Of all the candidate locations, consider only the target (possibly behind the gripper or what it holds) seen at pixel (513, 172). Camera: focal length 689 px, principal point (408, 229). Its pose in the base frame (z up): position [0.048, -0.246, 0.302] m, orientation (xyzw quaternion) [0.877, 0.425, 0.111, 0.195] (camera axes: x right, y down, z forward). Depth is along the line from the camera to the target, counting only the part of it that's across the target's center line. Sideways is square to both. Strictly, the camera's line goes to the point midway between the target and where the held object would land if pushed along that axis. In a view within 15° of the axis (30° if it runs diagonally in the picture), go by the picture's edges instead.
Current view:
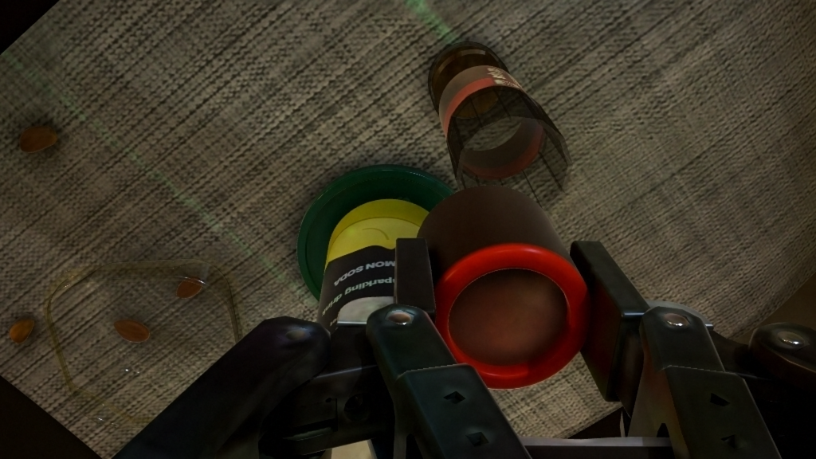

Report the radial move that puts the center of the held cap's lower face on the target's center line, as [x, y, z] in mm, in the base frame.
[-7.0, 17.6, 0.0]

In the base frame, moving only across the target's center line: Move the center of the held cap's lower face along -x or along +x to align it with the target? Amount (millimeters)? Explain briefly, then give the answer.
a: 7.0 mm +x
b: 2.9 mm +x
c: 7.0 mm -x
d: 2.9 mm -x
Move right ≈ 14.8 mm, along [0.29, 0.96, 0.00]
Move to the far side ≈ -11.8 mm, along [0.96, -0.29, 0.00]
x: 14.8 × 0.29 + -11.8 × 0.96 = -7.0 mm
=> c

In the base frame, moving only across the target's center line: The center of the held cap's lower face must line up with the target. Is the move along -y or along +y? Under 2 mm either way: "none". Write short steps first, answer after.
Move right ≈ 14.8 mm, along [0.29, 0.96, 0.00]
Move to the far side ≈ -11.8 mm, along [0.96, -0.29, 0.00]
y: 14.8 × 0.96 + -11.8 × -0.29 = 17.6 mm
=> +y

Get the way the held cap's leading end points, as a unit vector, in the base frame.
[0.02, -0.01, -1.00]

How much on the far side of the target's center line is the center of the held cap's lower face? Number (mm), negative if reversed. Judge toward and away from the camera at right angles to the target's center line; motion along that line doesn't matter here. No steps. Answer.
11.8

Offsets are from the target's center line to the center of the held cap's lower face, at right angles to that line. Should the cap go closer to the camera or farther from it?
Closer

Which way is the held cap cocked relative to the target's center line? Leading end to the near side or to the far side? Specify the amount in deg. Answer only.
1° to the far side
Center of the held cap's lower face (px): (484, 251)
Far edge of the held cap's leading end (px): (506, 308)
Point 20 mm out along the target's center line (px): (526, 201)
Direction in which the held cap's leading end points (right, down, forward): [-0.02, -0.42, 0.91]
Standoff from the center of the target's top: 16.4 mm
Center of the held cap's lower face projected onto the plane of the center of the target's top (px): (477, 225)
